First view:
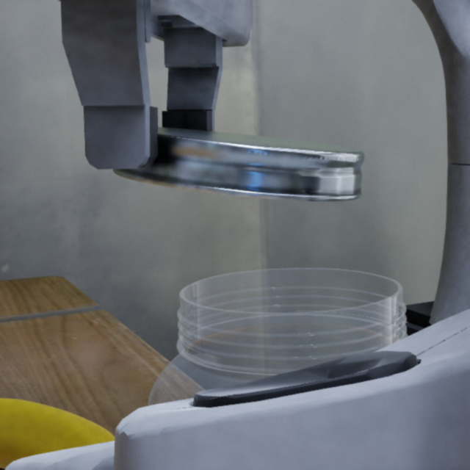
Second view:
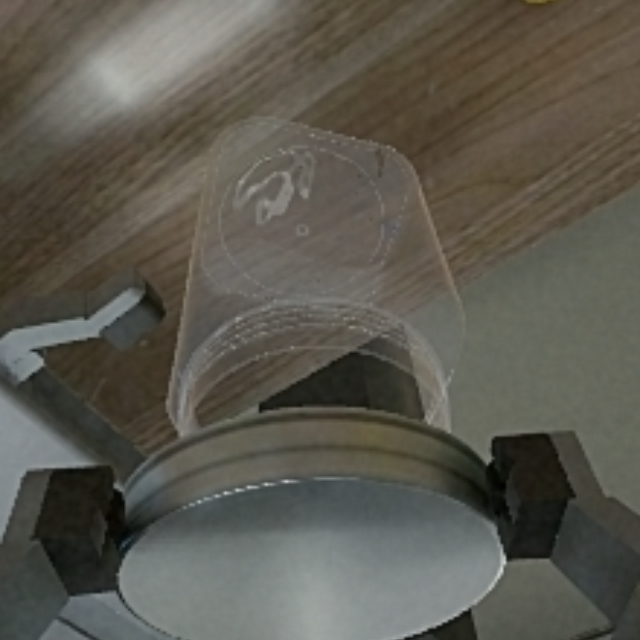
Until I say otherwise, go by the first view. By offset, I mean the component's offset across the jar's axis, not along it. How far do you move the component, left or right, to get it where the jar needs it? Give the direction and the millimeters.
16.7 mm right
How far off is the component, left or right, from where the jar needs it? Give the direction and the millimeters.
16.7 mm left
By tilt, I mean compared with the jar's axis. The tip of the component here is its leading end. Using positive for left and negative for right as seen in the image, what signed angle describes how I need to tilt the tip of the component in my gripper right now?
-8°
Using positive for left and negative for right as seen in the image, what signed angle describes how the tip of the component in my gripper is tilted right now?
8°
